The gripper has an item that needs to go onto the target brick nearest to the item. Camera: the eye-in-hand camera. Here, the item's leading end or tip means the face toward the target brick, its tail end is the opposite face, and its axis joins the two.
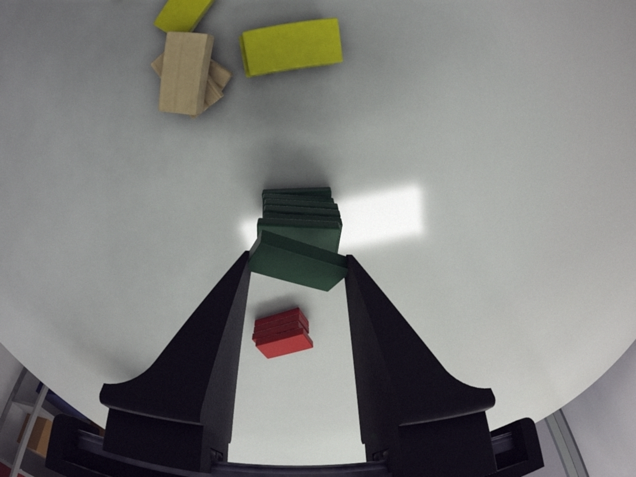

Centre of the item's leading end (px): (298, 257)
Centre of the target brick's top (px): (297, 243)
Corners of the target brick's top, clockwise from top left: (255, 223), (341, 228), (335, 261), (256, 258)
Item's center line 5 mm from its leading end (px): (298, 266)
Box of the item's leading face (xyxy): [245, 228, 351, 280]
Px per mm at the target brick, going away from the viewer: 1.6
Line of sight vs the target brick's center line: 35.8°
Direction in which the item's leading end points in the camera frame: [-0.03, -0.78, 0.63]
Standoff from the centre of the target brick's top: 23.0 mm
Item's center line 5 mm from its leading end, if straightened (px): (298, 264)
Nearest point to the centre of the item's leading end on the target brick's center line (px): (297, 273)
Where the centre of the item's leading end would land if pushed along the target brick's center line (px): (298, 228)

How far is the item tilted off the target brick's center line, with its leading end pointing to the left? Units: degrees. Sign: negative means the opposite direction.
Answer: -0.6

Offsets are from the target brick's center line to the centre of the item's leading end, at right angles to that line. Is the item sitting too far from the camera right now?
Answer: No

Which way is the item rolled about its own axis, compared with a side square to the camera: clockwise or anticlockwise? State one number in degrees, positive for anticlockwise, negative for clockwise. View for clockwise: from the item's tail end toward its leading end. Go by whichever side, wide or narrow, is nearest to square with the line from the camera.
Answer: -26.0

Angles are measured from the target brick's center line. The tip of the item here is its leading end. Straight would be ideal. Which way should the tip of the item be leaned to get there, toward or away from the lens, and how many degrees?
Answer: Away from the lens, 16.0°

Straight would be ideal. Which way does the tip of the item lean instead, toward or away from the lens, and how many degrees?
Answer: Toward the lens, 16.0°

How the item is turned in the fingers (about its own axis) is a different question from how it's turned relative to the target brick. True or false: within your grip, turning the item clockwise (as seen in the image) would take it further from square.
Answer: True

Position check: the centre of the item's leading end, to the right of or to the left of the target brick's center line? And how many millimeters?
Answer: Right, 0.4 mm

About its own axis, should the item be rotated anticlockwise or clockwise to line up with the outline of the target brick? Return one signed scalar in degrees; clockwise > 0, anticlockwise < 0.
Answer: -23.1
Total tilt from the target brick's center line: 16.0°
